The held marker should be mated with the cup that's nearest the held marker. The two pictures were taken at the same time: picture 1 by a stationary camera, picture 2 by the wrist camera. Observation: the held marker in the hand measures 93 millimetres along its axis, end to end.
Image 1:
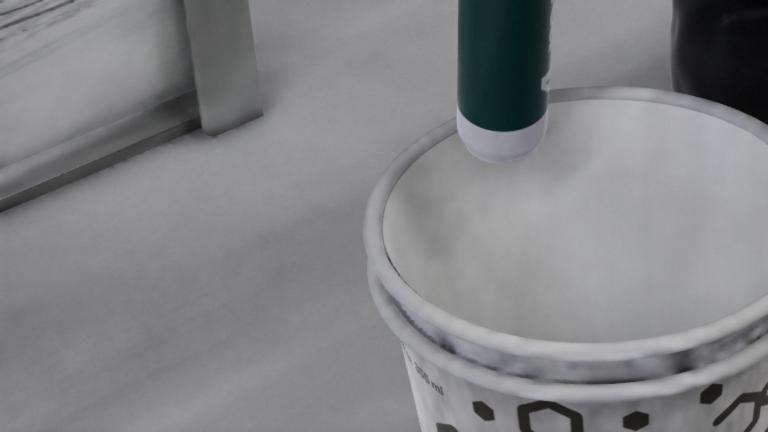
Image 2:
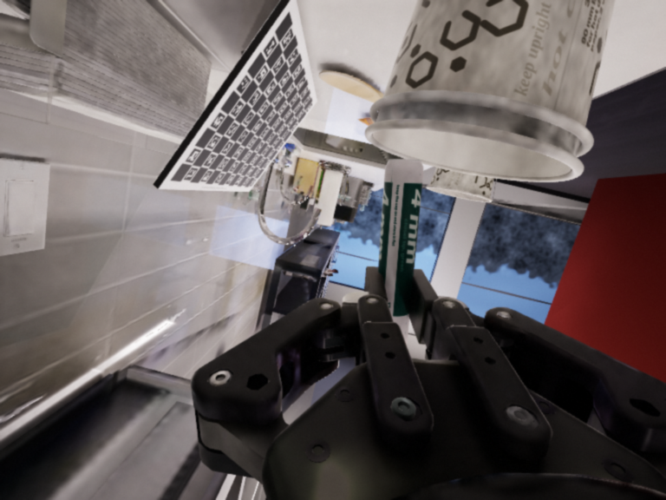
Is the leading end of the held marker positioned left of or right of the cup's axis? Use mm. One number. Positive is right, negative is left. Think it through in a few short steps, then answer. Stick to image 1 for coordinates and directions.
Leading end at (501, 138), cup at (592, 207)
Gap along the axis ≈ 6.0 mm
Pushed straight in, it lands at (502, 163)
Its miss has a component of 87.7 px left
Scale that way ≈ 5.11 px/mm
Offset = 87.7 / 5.11 = 17.2 mm
Answer: -17.2

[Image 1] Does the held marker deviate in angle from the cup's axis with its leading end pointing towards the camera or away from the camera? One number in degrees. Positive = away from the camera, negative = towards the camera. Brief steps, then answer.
If it were straight, the held marker would be seen about 57° from end-on
It's seen about 46° from end-on
Its tail end leans 57 - 46 = 11° towards the camera, so its leading end points away from the camera
Answer: 11

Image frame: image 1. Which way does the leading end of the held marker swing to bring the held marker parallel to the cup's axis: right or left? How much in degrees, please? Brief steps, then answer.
Leading end at (501, 138)
30 mm back along its center line: (505, 23)
If it were straight, that would be at (493, 6)
The difference has a component of 10.9 px right
At about 5.29 px/mm, that's 10.9 / 5.29 = 2.1 mm
Its tail end leans asin(2.1 / 30) = 4° that way, so its leading end points left
Answer: right, 4°

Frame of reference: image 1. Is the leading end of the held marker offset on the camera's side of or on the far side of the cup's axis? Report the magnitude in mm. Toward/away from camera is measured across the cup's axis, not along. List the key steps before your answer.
Image 1: leading end at (501, 138), cup at (592, 207)
Image 2: leading end at (404, 160), cup at (460, 157)
Let g be the gap along the axis, d the offset away from image 1's camera, and s the offset to the right in image 1
s ≈ -17.2 mm
In image 1 it looks 14.2 mm out along the axis: 0.82 g + 0.57 d + 0.01 s = 14.2
In image 2 it looks 5.3 mm out along the axis: 0.98 g - 0.15 d - 0.11 s = 5.3
Solving: g = 6.0 mm, d = 16.6 mm
Answer: far side, 16.6 mm
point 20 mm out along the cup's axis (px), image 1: (590, 119)
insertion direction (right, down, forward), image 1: [0.08, 0.82, 0.57]
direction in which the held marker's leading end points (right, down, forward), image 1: [0.02, 0.70, 0.72]
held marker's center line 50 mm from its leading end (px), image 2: (396, 263)
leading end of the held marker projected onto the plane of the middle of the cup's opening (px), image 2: (408, 146)

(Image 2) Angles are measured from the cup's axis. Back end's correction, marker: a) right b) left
b

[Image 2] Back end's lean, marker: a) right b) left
a
